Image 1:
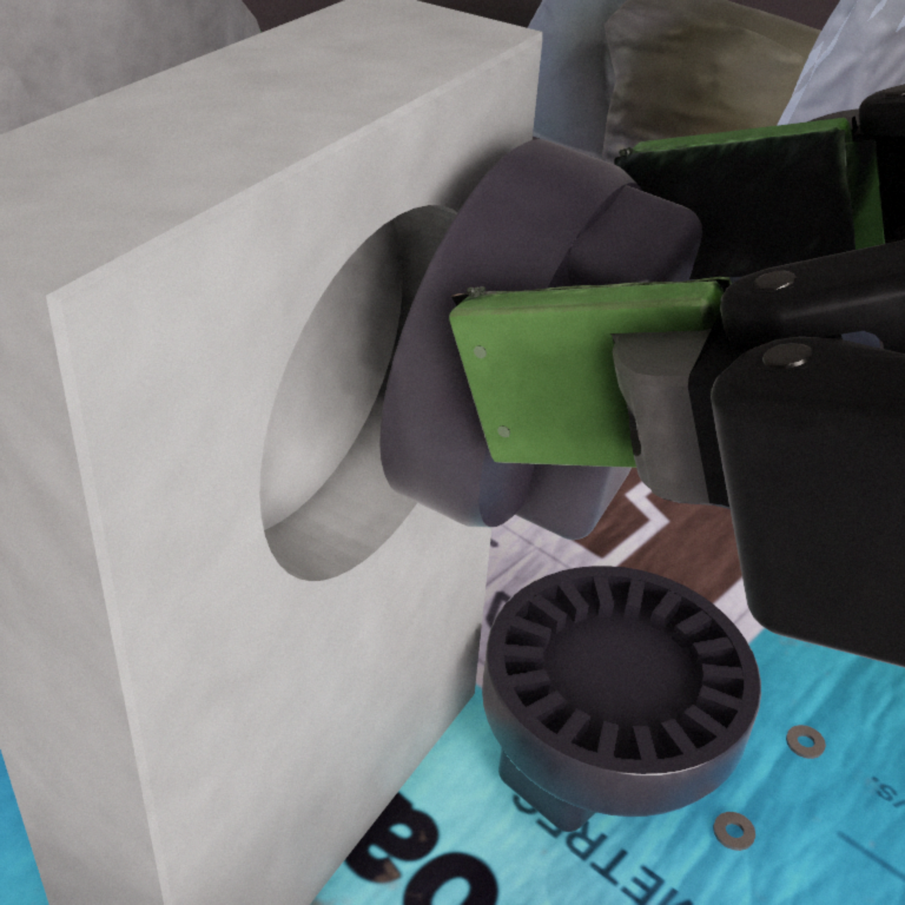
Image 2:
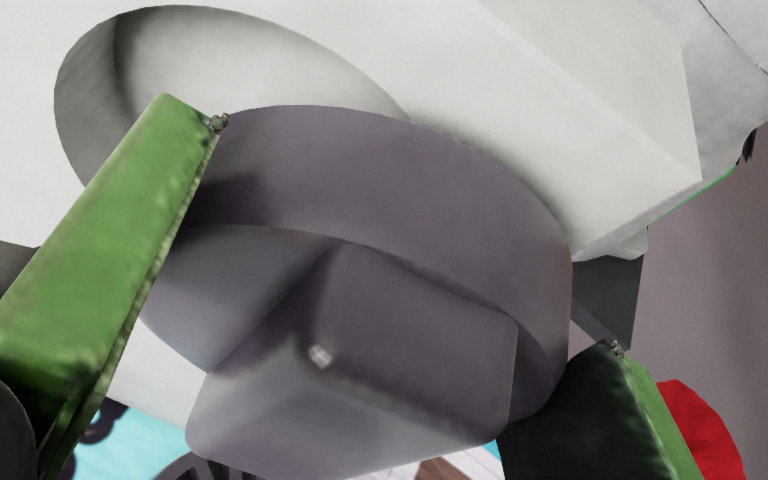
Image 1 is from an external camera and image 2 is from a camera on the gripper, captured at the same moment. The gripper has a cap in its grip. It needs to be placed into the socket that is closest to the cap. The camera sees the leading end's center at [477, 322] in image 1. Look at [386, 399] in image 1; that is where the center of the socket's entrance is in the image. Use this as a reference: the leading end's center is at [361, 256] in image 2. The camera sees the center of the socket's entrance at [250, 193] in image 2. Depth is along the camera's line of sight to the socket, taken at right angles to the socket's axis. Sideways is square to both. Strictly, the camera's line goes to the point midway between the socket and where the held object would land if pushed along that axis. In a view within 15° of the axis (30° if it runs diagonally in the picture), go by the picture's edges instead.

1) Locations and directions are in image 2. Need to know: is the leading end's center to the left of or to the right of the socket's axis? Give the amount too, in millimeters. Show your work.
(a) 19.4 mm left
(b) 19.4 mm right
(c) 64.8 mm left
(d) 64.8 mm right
Leading end at [361, 256], socket at [250, 193]
Gap along the axis ≈ 5.5 mm
Pushed straight in, it lands at [369, 229]
Its miss has a component of 123.3 px to the right
Scale that way ≈ 6.37 px/mm
Offset = 123.3 / 6.37 = 19.4 mm
Final answer: b

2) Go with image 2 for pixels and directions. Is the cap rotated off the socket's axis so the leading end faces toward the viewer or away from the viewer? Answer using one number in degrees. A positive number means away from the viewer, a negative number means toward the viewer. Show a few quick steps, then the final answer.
If it were straight, the cap would be seen about 53° from end-on
It's seen about 59° from end-on
Its back end leans 59 - 53 = 6° away from the viewer, so its leading end points toward the viewer
Final answer: -6
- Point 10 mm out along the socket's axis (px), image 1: [439, 421]
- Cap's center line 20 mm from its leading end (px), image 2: [325, 378]
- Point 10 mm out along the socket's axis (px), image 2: [226, 240]
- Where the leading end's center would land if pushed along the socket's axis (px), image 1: [448, 312]

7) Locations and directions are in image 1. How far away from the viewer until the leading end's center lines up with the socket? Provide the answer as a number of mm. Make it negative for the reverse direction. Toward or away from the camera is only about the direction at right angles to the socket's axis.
-9.8

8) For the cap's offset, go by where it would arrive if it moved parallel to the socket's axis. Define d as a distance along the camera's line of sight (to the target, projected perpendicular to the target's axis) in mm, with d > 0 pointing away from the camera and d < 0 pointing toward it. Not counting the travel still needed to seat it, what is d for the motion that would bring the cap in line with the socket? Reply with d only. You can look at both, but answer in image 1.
-9.8

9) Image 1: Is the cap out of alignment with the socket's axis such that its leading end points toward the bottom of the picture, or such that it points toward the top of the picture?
Up

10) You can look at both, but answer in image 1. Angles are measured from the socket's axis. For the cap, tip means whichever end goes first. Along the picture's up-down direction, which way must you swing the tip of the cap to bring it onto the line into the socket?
Downward
